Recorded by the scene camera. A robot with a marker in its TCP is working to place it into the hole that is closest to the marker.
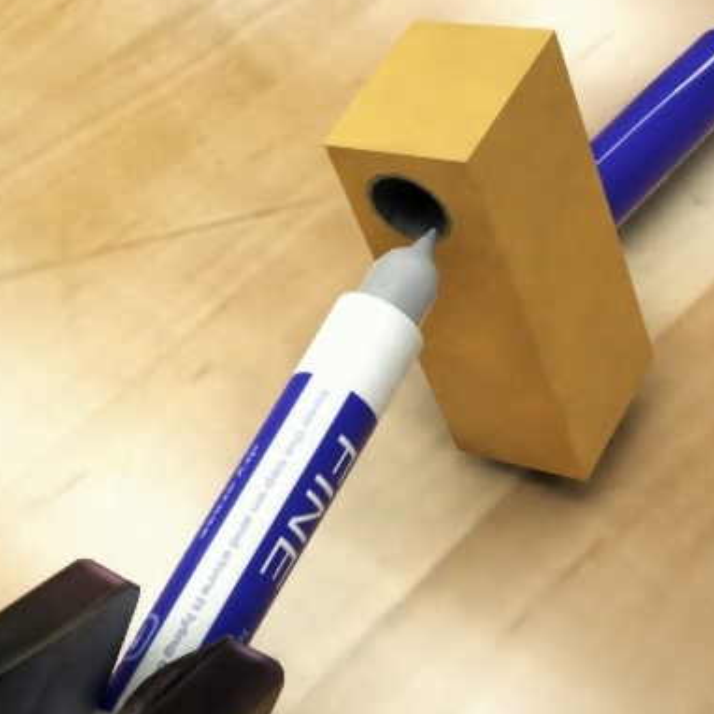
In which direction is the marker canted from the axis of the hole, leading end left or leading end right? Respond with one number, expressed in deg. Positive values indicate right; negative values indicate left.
-3

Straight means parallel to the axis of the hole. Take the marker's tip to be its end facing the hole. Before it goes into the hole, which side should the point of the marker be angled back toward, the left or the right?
It should be angled back toward the right.

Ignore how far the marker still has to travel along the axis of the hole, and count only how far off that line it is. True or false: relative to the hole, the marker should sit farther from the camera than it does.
True

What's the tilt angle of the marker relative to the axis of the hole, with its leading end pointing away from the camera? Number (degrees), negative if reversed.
-5

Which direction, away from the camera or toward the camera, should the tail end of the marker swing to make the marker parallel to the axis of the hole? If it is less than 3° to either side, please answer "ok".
Toward
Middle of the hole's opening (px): (408, 208)
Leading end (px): (434, 230)
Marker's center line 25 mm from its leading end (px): (340, 389)
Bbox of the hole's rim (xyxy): [371, 177, 446, 239]
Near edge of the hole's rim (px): (422, 188)
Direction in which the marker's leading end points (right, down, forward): [0.49, -0.77, 0.40]
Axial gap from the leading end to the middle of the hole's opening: 1.7 mm
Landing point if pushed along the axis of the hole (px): (440, 221)
